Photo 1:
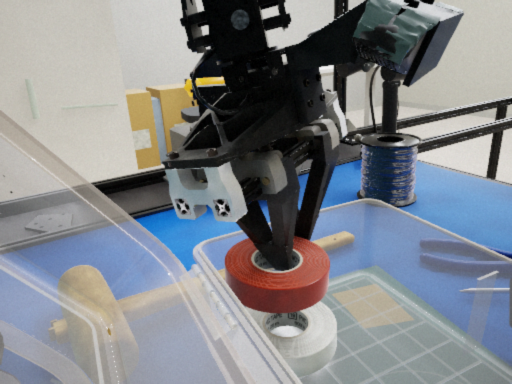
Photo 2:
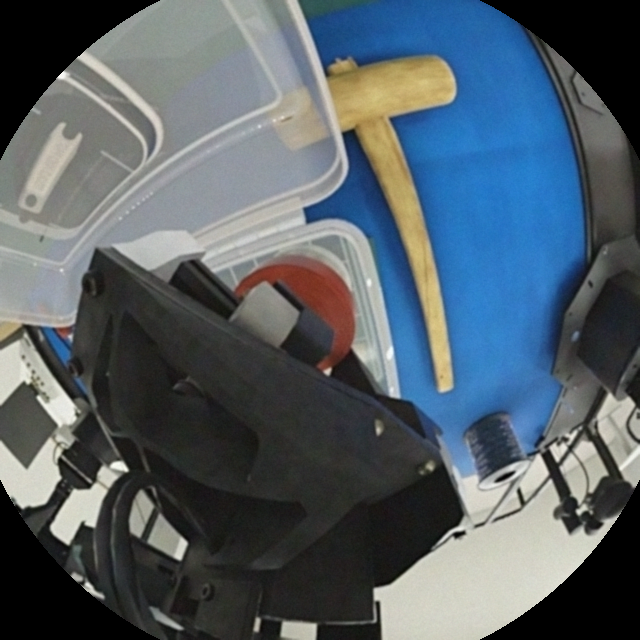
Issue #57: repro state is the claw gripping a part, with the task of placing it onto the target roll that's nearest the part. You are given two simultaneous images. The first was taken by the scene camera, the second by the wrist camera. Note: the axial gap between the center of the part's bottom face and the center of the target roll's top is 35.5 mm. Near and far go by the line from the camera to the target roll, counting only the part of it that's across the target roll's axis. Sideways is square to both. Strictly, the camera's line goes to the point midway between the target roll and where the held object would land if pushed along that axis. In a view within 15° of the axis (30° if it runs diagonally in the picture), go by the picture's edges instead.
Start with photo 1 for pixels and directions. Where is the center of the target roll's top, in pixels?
(286, 321)
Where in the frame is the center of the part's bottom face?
(276, 280)
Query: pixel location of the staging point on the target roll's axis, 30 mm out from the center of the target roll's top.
(285, 287)
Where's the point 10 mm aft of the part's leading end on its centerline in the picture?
(276, 268)
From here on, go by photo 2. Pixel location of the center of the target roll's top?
(302, 296)
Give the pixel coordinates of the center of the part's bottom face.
(295, 311)
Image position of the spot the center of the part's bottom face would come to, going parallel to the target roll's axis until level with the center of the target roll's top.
(304, 289)
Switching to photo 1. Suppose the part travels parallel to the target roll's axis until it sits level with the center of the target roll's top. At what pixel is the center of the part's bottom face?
(278, 321)
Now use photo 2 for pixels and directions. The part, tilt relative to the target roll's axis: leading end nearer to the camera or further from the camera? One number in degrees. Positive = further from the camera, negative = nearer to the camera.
-3.1
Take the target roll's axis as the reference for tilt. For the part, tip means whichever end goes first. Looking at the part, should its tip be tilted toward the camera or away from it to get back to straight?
away
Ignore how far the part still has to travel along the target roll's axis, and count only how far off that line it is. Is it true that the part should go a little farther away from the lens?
Yes
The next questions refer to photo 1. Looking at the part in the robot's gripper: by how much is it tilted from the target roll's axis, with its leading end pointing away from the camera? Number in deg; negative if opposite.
+1.0
